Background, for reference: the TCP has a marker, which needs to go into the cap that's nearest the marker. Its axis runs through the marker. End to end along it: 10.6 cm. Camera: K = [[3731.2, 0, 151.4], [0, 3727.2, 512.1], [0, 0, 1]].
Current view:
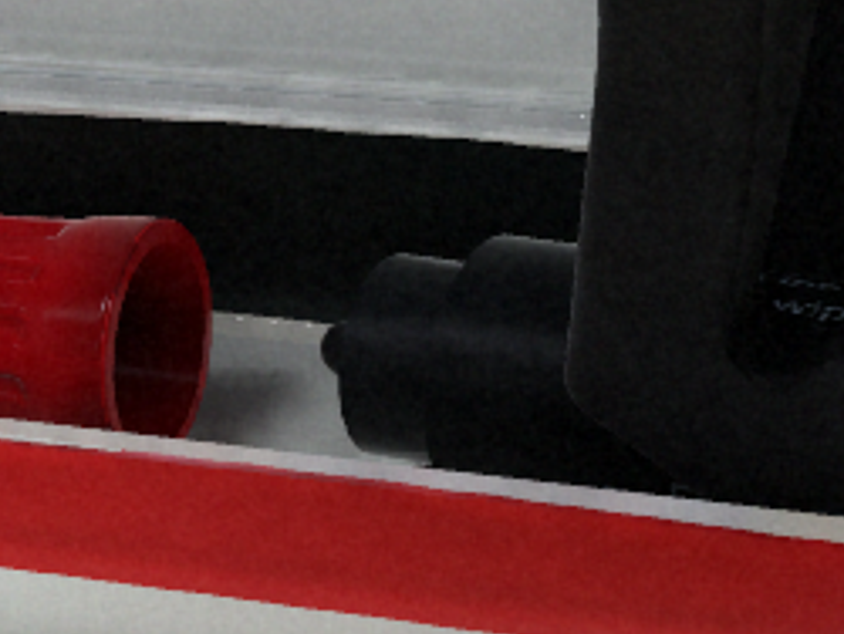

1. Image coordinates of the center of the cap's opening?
(160, 348)
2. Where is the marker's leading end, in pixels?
(323, 344)
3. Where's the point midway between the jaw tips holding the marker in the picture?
(716, 345)
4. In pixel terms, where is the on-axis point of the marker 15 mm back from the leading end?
(521, 376)
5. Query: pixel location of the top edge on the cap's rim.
(171, 240)
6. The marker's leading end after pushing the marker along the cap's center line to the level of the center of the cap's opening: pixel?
(151, 326)
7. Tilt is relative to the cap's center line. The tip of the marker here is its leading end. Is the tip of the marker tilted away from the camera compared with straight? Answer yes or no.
yes
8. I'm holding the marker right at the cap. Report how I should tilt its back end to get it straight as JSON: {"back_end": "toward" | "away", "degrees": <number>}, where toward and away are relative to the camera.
{"back_end": "away", "degrees": 6}
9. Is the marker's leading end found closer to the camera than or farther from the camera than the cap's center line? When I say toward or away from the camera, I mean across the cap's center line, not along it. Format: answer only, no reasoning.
closer
